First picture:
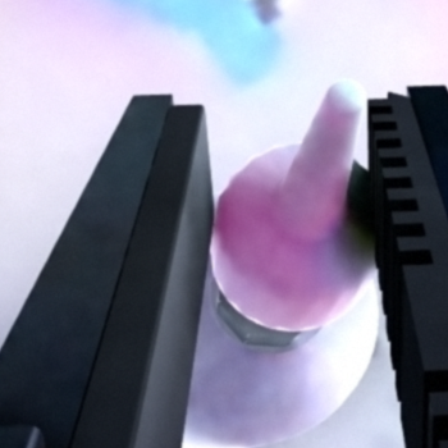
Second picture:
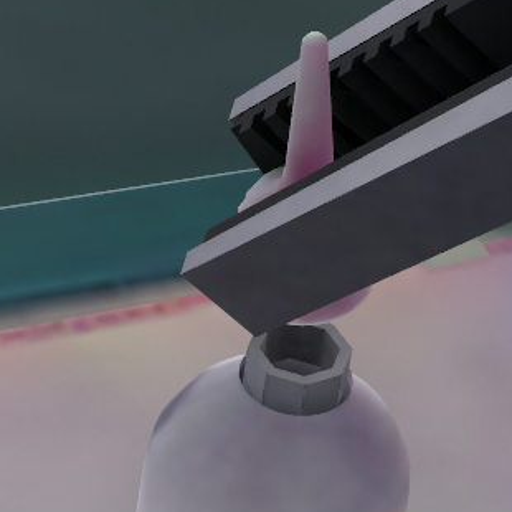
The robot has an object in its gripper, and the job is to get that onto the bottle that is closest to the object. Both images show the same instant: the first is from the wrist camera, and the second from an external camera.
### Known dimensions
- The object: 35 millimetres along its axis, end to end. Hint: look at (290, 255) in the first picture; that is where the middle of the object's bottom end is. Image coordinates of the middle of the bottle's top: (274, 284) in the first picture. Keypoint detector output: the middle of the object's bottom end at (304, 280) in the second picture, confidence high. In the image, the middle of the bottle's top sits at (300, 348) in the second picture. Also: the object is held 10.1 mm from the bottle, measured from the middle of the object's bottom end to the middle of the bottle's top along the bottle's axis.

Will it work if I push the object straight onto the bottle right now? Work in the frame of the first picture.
No. Tilt the object's top 5° down in the image, pivoting on its bottom. Move the object 0.7 mm left and 0.9 mm down in the image. Then guide it straight on.
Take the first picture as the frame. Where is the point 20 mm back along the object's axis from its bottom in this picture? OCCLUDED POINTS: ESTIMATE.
(314, 177)
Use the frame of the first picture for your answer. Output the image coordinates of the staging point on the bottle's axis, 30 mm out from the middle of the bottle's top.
(311, 207)
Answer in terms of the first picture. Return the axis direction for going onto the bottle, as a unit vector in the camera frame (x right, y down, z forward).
[-0.18, 0.19, 0.97]
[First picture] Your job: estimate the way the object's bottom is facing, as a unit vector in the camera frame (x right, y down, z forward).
[-0.15, 0.28, 0.95]
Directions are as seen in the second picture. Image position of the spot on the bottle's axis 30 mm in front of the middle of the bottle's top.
(331, 153)
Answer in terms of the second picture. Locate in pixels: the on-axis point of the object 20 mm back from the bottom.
(309, 147)
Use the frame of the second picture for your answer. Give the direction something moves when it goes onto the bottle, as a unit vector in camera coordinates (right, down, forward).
[-0.04, 0.72, 0.69]
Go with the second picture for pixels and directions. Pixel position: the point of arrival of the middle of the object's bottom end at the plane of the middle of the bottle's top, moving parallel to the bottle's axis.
(294, 343)
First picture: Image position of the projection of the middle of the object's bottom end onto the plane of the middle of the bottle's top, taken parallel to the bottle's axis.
(280, 276)
